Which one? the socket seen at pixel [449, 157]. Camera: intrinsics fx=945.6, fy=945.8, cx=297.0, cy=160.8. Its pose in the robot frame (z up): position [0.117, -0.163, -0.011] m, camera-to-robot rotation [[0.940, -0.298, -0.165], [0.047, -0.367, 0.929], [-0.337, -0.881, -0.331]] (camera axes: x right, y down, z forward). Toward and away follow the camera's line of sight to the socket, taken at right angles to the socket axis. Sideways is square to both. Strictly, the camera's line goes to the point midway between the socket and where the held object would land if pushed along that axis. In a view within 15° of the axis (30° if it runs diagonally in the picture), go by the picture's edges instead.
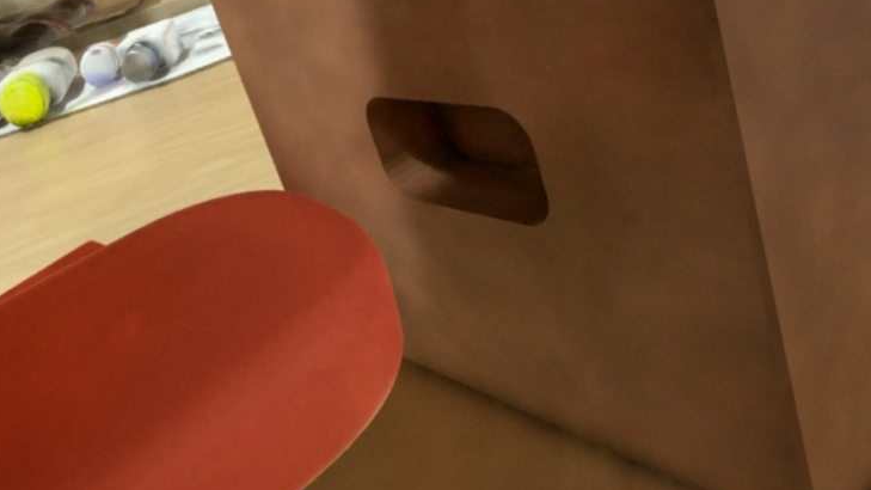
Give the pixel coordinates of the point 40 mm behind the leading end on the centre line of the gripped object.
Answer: [32, 467]

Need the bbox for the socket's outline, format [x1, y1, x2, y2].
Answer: [366, 97, 549, 224]

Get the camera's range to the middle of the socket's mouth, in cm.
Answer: 13.8 cm

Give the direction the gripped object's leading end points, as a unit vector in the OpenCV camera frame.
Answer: [0.78, -0.47, 0.42]

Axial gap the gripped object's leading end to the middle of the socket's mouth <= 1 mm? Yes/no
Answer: no

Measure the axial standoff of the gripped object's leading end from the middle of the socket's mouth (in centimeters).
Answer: 3.0 cm

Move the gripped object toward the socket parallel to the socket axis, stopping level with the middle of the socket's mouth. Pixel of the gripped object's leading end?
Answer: [526, 136]

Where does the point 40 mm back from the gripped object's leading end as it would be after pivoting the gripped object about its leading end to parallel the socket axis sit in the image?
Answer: [32, 467]

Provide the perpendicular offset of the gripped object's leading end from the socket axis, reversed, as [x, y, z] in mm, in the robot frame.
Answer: [-10.2, 13.3, -5.2]

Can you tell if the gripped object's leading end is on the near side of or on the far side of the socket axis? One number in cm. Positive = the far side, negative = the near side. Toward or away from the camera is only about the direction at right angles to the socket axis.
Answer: -1.7

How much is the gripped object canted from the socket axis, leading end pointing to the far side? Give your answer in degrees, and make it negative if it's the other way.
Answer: -1

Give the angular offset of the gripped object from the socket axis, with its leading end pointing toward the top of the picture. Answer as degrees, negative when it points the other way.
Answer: 0

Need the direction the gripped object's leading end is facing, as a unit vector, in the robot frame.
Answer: [0.80, 0.60, 0.01]

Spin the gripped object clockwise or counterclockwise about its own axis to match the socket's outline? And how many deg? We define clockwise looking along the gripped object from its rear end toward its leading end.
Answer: counterclockwise, 11 deg

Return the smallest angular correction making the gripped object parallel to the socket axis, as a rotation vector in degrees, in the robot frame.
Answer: [0, 0, 1]
